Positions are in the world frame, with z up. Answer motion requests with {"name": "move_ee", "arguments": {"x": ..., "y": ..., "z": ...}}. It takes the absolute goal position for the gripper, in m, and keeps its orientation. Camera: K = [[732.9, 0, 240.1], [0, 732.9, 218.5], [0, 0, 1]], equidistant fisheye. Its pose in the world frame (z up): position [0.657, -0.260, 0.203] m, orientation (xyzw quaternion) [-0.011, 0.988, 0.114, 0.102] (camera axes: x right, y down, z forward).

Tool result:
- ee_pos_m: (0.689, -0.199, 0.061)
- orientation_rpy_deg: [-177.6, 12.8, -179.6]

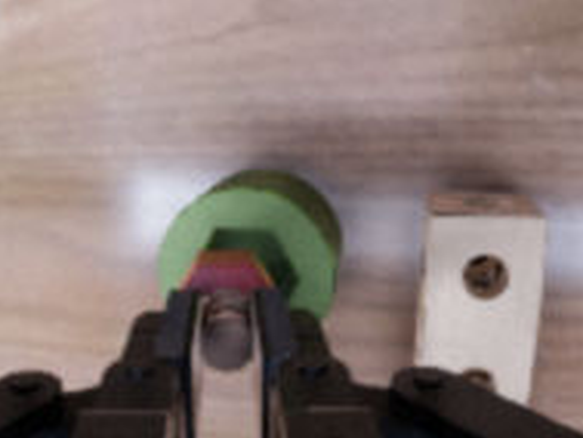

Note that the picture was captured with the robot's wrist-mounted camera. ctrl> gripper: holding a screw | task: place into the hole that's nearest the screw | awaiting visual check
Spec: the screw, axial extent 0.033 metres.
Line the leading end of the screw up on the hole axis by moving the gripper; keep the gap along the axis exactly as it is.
{"name": "move_ee", "arguments": {"x": 0.686, "y": -0.201, "z": 0.061}}
